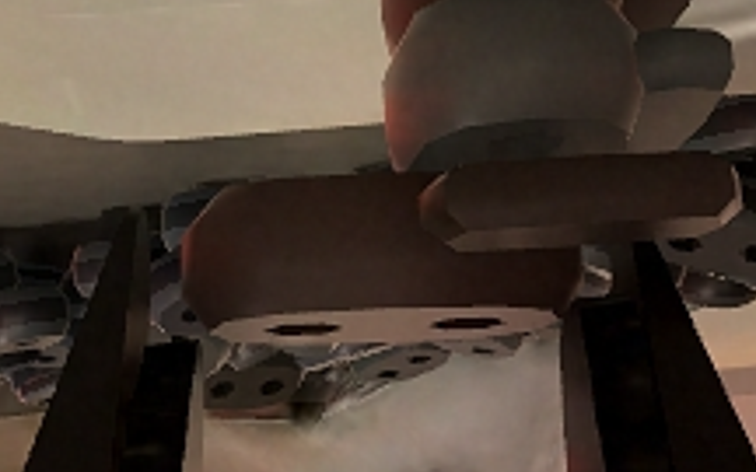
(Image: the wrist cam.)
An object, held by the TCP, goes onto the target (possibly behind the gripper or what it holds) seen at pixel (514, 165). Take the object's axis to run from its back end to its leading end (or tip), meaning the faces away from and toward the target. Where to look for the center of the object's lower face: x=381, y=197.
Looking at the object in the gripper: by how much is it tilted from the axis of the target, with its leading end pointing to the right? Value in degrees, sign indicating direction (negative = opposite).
1.5

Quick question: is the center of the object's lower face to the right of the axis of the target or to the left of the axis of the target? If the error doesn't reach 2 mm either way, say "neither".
left

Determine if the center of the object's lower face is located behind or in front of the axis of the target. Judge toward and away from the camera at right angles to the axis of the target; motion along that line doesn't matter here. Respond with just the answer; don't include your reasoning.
behind

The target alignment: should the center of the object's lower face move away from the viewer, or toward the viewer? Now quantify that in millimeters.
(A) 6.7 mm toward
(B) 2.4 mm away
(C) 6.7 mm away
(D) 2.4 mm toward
D

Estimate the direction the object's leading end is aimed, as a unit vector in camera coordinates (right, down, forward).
[-0.05, -0.93, 0.36]

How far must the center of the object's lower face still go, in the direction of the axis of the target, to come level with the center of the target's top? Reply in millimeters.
0.7 mm

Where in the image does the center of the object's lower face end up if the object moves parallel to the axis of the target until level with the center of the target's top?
x=380, y=186
